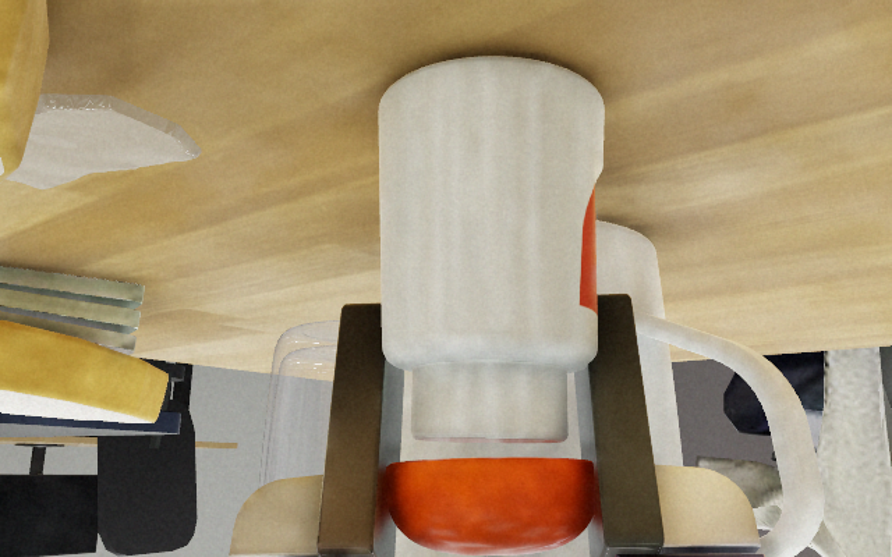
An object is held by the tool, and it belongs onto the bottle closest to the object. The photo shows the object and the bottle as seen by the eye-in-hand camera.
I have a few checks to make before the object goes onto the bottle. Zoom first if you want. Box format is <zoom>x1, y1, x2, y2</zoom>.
<zoom>300, 187, 670, 557</zoom>
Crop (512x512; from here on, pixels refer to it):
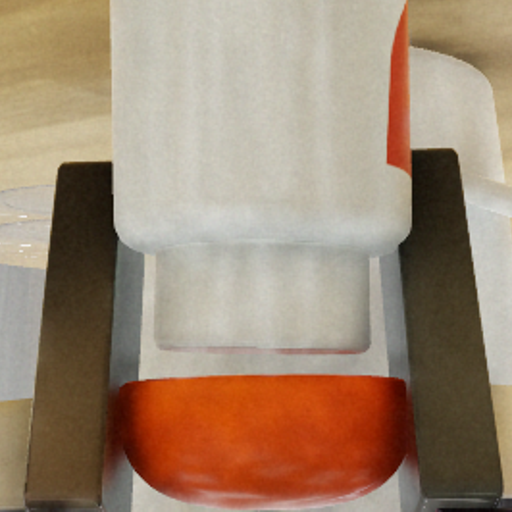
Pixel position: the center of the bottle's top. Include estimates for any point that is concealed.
(261, 351)
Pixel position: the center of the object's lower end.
(263, 383)
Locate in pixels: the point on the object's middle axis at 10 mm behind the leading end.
(266, 486)
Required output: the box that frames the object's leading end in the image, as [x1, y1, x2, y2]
[118, 373, 410, 391]
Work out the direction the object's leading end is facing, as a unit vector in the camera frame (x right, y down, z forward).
[-0.01, -0.96, 0.29]
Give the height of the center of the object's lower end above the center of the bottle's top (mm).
3 mm
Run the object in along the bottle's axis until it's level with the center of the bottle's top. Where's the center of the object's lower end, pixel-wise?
(263, 352)
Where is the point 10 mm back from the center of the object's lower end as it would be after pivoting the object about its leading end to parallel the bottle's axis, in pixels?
(263, 485)
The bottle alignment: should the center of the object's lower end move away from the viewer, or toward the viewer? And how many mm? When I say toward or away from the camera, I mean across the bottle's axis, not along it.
Hard to tell from this view: probably between 18 mm toward and 7 mm away. A closer look or another angle would help.
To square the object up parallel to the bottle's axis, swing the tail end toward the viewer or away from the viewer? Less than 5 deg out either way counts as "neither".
neither
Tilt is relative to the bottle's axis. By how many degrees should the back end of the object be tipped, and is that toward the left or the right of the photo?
2°, toward the left.
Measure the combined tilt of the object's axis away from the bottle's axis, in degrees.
4 deg
